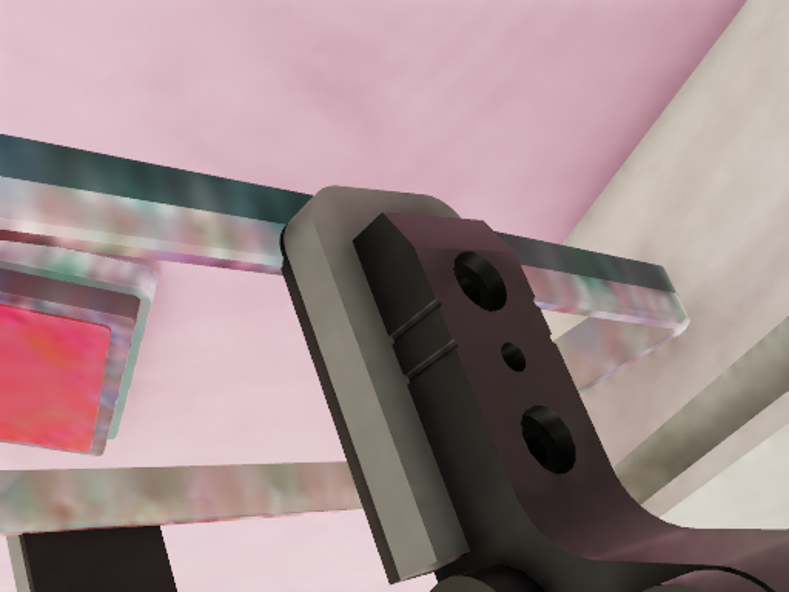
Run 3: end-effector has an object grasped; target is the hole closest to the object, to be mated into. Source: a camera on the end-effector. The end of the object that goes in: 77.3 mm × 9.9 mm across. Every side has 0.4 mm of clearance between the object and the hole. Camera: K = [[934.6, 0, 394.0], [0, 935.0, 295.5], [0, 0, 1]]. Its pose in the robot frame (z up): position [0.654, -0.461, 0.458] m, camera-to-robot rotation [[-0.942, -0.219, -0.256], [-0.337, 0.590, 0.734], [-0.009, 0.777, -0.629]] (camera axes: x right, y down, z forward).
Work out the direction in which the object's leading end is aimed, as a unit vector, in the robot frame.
[-0.89, 0.30, -0.33]
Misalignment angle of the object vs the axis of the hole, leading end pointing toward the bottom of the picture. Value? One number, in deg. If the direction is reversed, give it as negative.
-6
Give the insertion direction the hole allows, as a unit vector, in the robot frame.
[-1.00, 0.00, 0.00]
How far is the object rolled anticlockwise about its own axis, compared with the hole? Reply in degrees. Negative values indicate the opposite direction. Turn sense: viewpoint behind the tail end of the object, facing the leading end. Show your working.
Across its leading end, its midline runs from (502, 380) to (520, 431)
Matched to the hole, that would run from (501, 380) to (520, 431)
So it's rolled about 1° clockwise
Final answer: -1
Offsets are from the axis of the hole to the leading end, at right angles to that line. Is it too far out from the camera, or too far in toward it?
Too far out from the camera, 9.5 mm.
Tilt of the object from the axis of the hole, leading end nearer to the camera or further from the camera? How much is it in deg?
26° further
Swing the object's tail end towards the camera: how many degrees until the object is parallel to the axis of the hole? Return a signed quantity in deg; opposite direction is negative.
-26
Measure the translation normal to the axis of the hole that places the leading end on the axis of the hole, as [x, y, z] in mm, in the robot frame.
[0.0, -6.4, 7.5]
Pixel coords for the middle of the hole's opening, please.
(666, 452)
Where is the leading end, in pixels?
(511, 405)
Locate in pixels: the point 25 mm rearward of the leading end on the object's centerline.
(406, 399)
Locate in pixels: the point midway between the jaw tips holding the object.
(187, 367)
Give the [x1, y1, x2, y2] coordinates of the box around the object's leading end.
[374, 269, 697, 510]
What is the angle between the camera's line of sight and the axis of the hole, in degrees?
57
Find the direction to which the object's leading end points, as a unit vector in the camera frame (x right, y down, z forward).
[0.74, 0.11, 0.66]
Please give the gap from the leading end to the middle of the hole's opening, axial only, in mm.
25.9
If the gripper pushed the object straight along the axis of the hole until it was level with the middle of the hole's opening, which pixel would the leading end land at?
(640, 432)
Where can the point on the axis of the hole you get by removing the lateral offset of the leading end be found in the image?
(530, 424)
